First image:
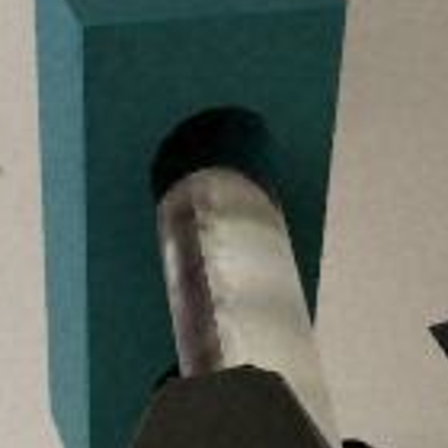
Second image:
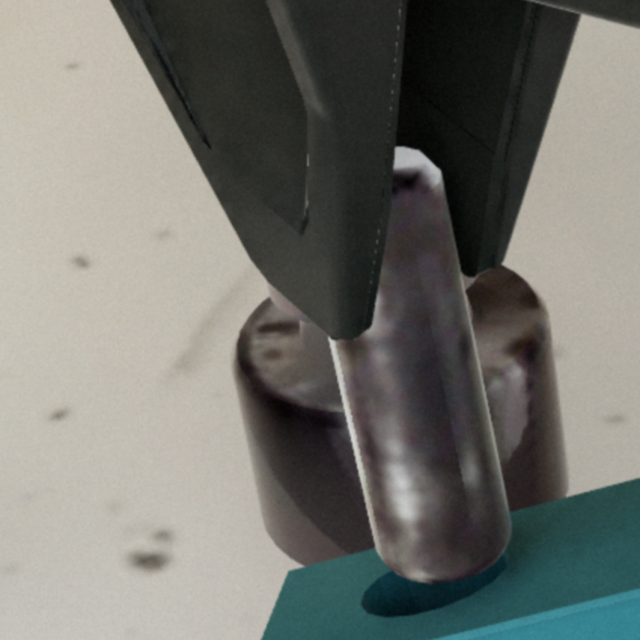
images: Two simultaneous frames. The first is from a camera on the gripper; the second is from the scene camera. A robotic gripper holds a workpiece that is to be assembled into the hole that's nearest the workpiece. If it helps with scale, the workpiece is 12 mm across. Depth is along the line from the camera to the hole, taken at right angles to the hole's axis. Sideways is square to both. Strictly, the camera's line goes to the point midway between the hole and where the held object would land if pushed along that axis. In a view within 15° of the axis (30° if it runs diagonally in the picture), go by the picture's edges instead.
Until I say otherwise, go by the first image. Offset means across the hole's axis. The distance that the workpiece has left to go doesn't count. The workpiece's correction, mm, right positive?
2.0 mm

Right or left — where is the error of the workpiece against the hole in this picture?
Left

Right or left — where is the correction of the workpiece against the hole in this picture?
Right

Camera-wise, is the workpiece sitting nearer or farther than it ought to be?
farther

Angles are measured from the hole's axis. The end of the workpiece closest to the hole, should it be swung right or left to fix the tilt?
It should be swung left.

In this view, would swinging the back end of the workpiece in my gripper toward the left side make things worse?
Yes

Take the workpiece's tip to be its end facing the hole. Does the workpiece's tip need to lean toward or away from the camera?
It needs to lean away from the camera.

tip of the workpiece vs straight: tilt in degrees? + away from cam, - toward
-4°

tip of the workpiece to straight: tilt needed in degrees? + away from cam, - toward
+4°
